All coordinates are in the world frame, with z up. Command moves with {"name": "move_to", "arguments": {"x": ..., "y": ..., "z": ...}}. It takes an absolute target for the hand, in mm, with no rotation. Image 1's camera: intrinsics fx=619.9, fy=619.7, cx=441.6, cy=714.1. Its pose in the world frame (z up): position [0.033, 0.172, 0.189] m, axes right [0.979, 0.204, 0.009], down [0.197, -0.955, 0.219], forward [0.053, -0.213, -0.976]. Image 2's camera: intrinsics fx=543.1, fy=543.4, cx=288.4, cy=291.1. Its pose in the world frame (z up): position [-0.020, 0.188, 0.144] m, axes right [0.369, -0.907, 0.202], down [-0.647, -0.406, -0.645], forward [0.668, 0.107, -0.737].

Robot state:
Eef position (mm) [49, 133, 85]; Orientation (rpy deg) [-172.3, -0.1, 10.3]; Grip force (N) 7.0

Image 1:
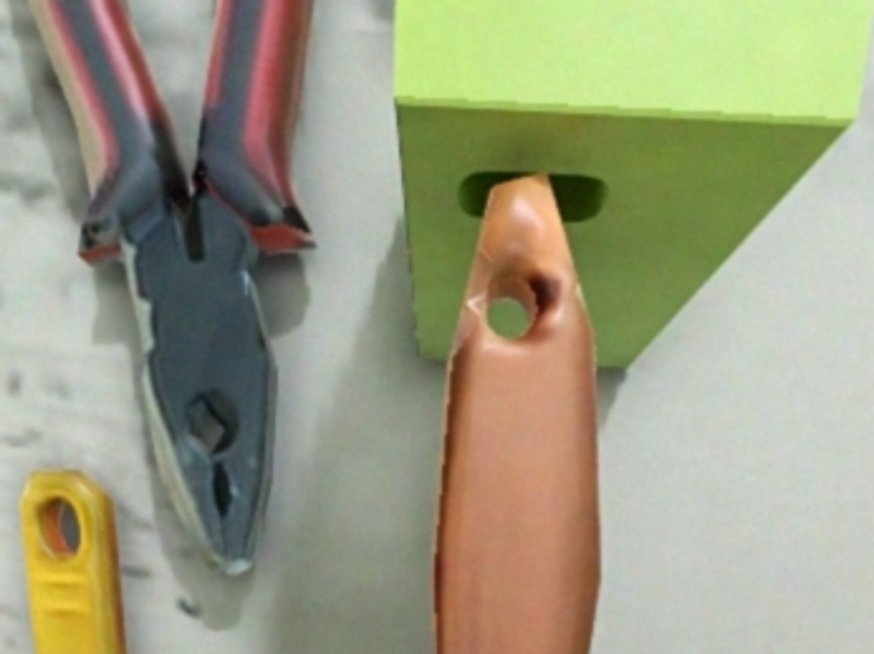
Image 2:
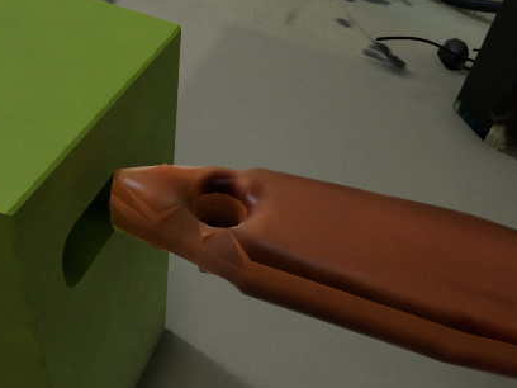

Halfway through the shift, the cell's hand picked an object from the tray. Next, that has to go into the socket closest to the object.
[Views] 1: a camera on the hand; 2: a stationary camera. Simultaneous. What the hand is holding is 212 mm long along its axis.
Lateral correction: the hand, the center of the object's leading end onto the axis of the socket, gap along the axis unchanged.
{"name": "move_to", "arguments": {"x": 51, "y": 133, "z": 74}}
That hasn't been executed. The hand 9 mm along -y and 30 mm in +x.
{"name": "move_to", "arguments": {"x": 79, "y": 124, "z": 85}}
